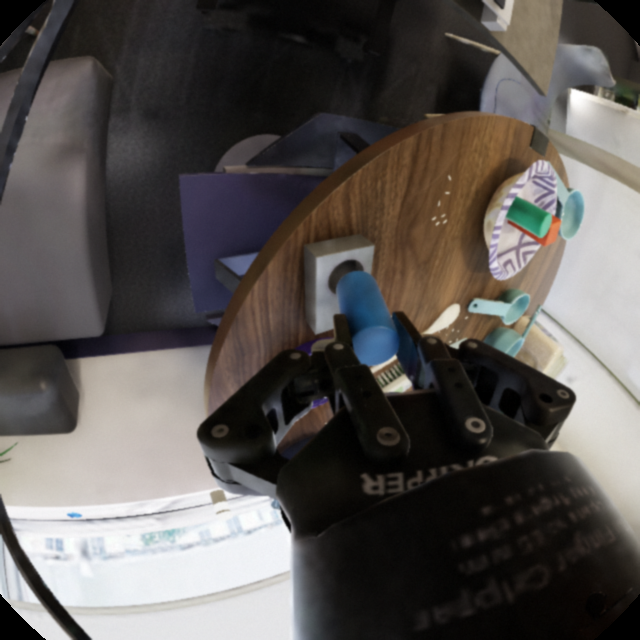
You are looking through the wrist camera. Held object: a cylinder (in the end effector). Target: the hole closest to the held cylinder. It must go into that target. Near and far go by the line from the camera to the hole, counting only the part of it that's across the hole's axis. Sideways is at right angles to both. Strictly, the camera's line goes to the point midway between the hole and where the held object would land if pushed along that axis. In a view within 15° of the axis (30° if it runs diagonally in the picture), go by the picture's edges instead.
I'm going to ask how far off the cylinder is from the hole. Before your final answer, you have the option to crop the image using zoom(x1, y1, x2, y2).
zoom(290, 250, 480, 440)
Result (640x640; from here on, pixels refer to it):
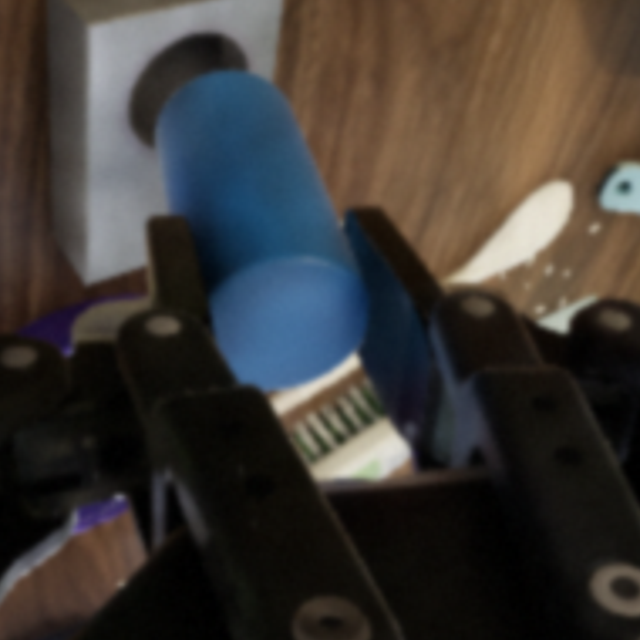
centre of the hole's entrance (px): x=190, y=93
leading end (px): x=224, y=131
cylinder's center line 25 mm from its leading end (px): x=246, y=201
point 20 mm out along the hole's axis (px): x=239, y=143
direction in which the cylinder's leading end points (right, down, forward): [-0.06, -0.61, 0.79]
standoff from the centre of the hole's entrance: 14.5 mm
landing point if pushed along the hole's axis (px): x=189, y=95
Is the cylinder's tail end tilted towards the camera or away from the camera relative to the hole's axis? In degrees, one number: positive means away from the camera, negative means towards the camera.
-18
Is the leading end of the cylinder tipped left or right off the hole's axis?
right
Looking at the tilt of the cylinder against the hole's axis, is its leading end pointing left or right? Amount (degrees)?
14° right
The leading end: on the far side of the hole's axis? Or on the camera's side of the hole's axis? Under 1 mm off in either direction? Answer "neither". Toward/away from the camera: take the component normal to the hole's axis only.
neither
